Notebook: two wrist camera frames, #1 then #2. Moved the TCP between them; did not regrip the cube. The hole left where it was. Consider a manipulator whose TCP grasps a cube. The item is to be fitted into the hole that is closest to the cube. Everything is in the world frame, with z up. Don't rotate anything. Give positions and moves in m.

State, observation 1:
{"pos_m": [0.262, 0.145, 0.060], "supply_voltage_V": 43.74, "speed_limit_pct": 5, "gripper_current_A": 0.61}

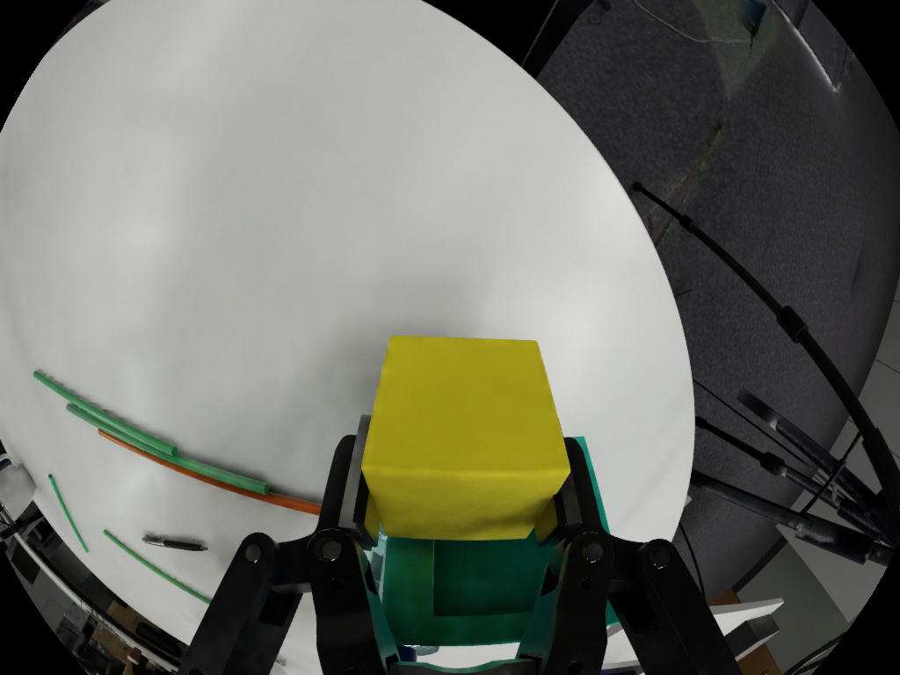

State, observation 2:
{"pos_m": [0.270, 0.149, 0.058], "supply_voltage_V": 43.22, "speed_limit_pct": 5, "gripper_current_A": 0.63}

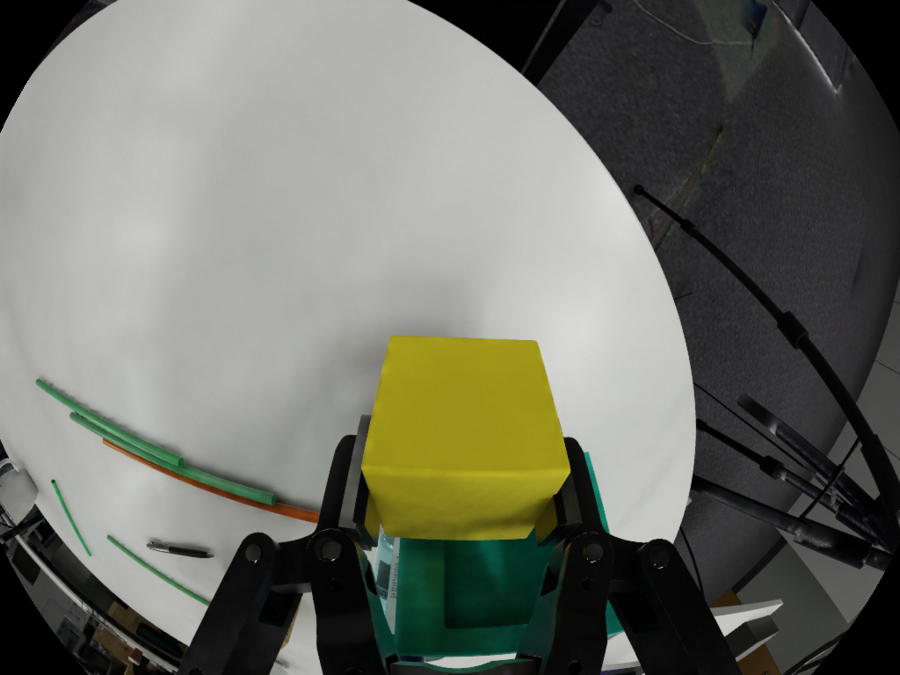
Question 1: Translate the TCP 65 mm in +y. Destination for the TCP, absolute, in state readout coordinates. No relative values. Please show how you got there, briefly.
Now at [0.270, 0.149, 0.058]
Move by [0.000, 0.065, 0.000]
x: 0.270 + 0.000 = 0.270
y: 0.149 + 0.065 = 0.214
z: 0.058 + 0.000 = 0.058
So: [0.270, 0.214, 0.058]
